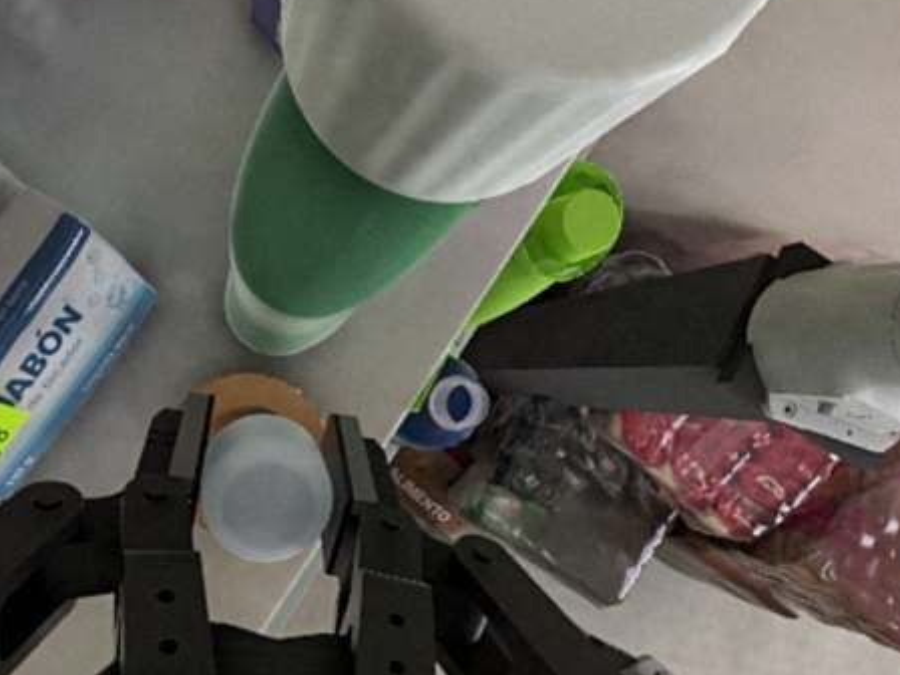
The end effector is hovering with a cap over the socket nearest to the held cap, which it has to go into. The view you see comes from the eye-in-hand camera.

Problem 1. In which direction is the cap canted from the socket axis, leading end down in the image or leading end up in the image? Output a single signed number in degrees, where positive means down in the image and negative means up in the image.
-11.6
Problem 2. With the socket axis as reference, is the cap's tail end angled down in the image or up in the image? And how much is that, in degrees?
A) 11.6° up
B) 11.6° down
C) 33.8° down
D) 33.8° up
B
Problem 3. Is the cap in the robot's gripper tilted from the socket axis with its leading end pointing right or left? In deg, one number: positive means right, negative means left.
1.4
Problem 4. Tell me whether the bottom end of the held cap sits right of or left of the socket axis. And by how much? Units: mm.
Right, 1.9 mm
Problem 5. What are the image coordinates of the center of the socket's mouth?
[248, 456]
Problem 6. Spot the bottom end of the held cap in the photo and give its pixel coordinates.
[262, 471]
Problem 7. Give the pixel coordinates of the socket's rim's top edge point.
[247, 405]
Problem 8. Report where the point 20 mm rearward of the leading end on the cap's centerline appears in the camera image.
[266, 501]
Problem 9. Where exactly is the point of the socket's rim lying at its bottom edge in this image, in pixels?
[248, 507]
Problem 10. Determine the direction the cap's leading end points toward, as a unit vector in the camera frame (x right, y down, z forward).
[-0.13, -0.22, 0.97]
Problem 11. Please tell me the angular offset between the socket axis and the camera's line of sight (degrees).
7.4°
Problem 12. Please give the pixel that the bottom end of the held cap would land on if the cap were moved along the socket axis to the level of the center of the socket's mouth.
[254, 454]
